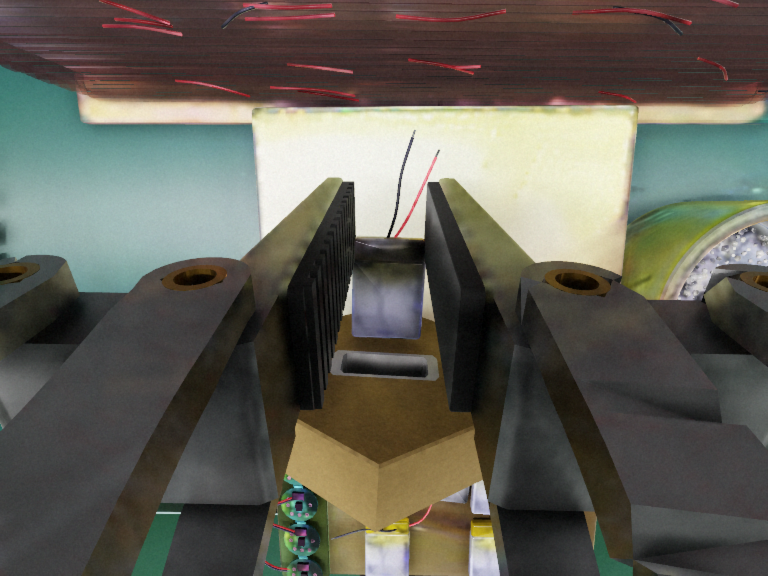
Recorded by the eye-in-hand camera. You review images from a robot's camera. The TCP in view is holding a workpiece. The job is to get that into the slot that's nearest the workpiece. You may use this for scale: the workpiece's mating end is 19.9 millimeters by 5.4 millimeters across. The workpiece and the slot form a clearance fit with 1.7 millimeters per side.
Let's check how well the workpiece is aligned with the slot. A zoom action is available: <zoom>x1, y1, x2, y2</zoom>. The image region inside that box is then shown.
<zoom>240, 50, 660, 470</zoom>
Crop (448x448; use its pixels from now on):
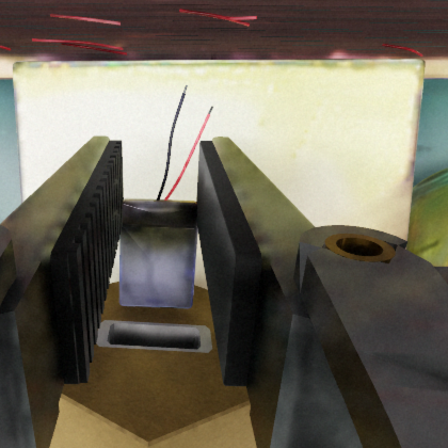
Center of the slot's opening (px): (154, 335)
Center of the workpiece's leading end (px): (155, 304)
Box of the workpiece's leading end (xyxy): [118, 298, 192, 310]
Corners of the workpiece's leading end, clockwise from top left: (120, 298), (191, 301), (192, 310), (118, 307)
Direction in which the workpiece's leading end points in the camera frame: [-0.04, 0.94, 0.33]
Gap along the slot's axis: 1.7 mm
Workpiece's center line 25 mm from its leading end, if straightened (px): (160, 220)
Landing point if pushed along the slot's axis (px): (155, 309)
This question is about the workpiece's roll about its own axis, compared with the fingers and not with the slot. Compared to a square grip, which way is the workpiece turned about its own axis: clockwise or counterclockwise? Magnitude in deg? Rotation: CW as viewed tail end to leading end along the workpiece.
0 deg
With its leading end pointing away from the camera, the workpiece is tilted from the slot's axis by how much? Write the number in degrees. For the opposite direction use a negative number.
-9
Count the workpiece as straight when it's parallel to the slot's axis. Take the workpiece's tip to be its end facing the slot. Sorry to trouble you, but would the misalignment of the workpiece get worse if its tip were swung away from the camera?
No
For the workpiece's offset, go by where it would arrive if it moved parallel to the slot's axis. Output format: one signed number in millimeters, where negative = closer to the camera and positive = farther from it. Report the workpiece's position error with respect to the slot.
11.5
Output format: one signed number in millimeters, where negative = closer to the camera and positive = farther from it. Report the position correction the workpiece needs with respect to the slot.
-11.5
